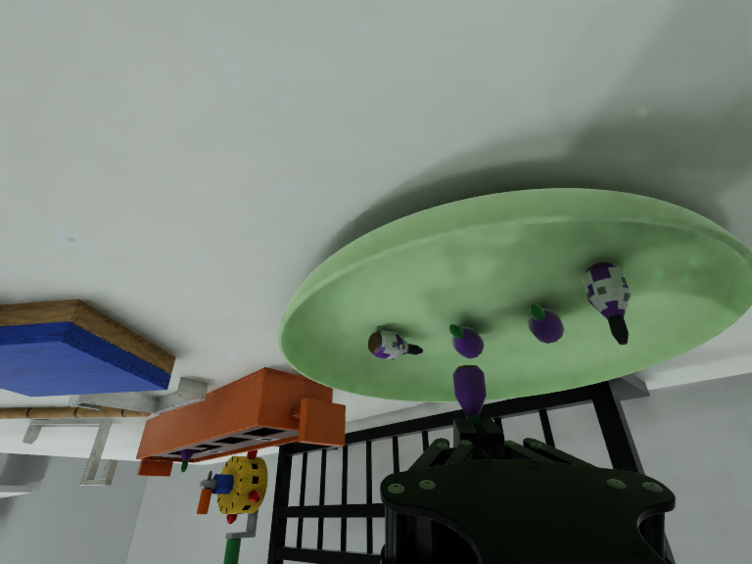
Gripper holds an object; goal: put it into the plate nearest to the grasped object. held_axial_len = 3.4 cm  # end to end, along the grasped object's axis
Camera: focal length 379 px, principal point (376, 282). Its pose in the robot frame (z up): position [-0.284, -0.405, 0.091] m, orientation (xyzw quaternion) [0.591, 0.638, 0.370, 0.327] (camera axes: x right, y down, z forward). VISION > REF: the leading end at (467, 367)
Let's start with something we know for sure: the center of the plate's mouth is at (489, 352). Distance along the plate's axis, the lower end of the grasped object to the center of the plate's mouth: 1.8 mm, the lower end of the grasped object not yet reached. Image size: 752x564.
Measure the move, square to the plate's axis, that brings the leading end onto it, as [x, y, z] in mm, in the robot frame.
[-15.6, 6.2, 0.0]
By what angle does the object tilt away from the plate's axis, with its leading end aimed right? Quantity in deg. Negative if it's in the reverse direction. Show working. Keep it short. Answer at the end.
Leading end at (467, 367)
20 mm back along its center line: (471, 408)
If it were straight, that would be at (473, 407)
The difference has a component of 2.1 px left
At about 2.13 px/mm, that's 2.1 / 2.13 = 1.0 mm
Its rear end leans asin(1.0 / 20) = 3° that way, so its leading end points right
So: 3
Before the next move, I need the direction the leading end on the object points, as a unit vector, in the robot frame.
[-0.14, 0.00, -0.99]
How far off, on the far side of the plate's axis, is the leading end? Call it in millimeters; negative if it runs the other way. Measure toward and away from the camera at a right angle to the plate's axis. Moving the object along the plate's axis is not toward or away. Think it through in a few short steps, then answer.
Leading end at (467, 367), plate at (489, 352)
Gap along the axis ≈ 1.8 mm
Pushed straight in, it lands at (467, 363)
Its miss has a component of 8.2 px to the far side
Scale that way ≈ 0.66 px/mm
Offset = 8.2 / 0.66 = 12.4 mm
So: 12.4
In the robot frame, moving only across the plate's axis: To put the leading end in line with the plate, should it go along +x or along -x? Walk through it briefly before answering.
Move right ≈ 11.3 mm, along [-0.36, 0.93, 0.00]
Move to the far side ≈ -12.4 mm, along [0.93, 0.36, 0.00]
x: 11.3 × -0.36 + -12.4 × 0.93 = -15.6 mm
So: -x
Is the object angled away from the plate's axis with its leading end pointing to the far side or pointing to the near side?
Near side
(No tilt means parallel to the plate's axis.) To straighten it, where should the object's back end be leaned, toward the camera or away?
It should be leaned toward the camera.
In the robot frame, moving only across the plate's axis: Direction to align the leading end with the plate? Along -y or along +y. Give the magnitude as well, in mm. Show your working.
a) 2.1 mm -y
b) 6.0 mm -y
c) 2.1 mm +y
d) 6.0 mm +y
Move right ≈ 11.3 mm, along [-0.36, 0.93, 0.00]
Move to the far side ≈ -12.4 mm, along [0.93, 0.36, 0.00]
y: 11.3 × 0.93 + -12.4 × 0.36 = 6.0 mm
So: d
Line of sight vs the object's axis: 80°
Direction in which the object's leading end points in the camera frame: [-0.01, -0.92, 0.39]
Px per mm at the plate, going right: 2.2
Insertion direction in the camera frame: [-0.02, -0.86, 0.51]
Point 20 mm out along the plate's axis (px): (497, 395)
